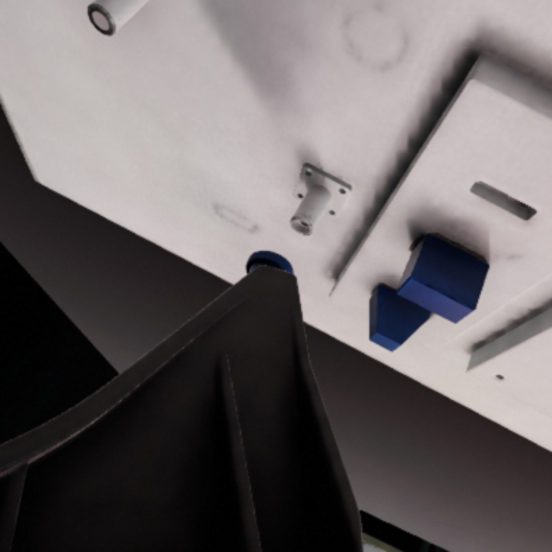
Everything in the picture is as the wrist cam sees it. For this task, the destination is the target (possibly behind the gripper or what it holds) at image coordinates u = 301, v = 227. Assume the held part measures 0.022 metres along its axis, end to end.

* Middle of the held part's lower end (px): [271, 266]
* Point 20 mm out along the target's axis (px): [274, 275]
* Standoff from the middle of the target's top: 18 mm
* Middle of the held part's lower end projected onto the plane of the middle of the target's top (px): [296, 222]
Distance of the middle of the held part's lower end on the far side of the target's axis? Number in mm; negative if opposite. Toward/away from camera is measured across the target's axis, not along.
-1
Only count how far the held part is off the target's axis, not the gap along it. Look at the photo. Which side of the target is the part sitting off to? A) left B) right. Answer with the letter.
A
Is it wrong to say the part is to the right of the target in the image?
Yes
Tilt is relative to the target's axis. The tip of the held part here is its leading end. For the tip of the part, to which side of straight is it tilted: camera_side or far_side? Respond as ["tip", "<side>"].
["tip", "far_side"]
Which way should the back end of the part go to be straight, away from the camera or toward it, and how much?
Away from the camera, 10 degrees.
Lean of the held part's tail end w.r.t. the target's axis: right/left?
Right
